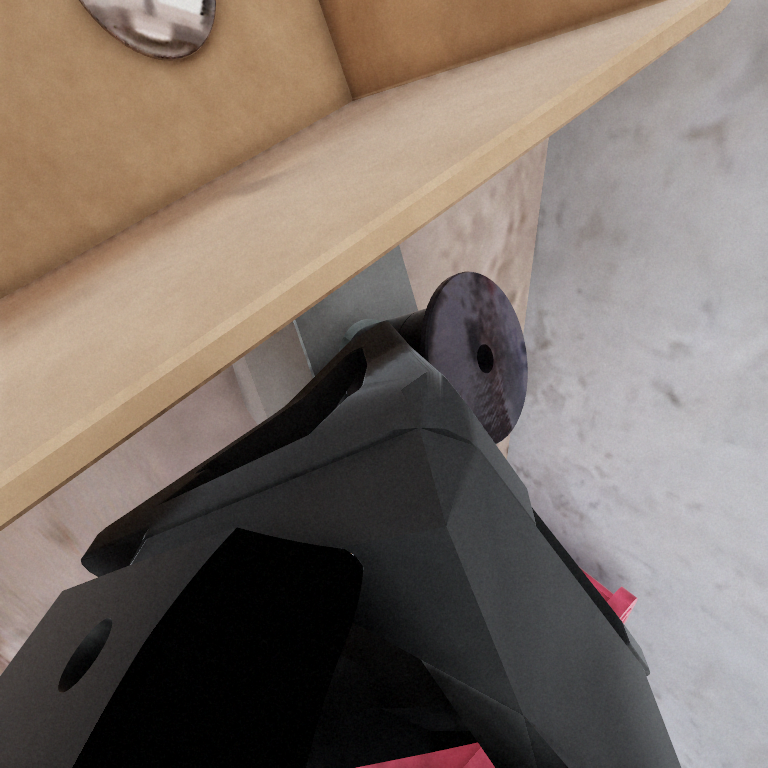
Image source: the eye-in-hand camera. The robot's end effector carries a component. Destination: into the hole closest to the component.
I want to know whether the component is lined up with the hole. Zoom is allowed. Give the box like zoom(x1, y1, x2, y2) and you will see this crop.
zoom(230, 240, 560, 570)
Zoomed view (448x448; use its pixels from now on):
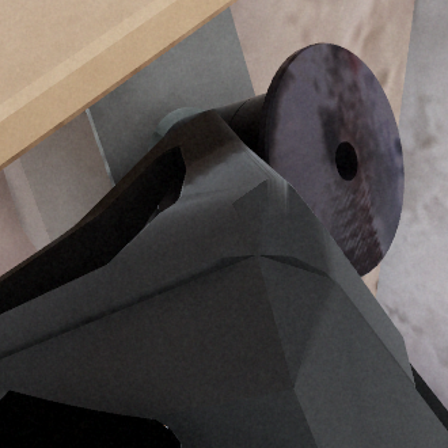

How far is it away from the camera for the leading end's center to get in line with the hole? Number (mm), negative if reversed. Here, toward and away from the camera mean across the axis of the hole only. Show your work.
Leading end at [204, 180], hole at [200, 172]
Gap along the axis ≈ 6.7 mm
Pushed straight in, it lands at [187, 183]
Its miss has a component of 14.4 px towards the camera
Scale that way ≈ 2.57 px/mm
Offset = 14.4 / 2.57 = 5.6 mm
Final answer: 5.6

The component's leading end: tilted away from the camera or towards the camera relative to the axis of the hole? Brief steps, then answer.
Leading end at [204, 180]
30 mm back along its center line: [293, 168]
If it were straight, that would be at [298, 163]
The difference has a component of 5.1 px towards the camera
At about 2.57 px/mm, that's 5.1 / 2.57 = 2.0 mm
Its back end leans asin(2.0 / 30) = 4° that way, so its leading end points away from the camera
Final answer: Away

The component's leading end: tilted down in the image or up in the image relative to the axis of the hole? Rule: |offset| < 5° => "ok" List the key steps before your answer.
Leading end at [204, 180]
30 mm back along its center line: [293, 168]
If it were straight, that would be at [298, 163]
The difference has a component of 3.9 px down in the image
At about 4.49 px/mm, that's 3.9 / 4.49 = 0.9 mm
Its back end leans asin(0.9 / 30) = 2° that way, so its leading end points up in the image
Final answer: ok
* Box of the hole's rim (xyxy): [147, 107, 244, 239]
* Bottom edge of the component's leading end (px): [215, 245]
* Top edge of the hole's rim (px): [187, 107]
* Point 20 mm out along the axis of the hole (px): [254, 161]
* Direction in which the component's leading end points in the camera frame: [-0.66, 0.07, 0.74]
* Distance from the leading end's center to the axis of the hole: 6.1 mm
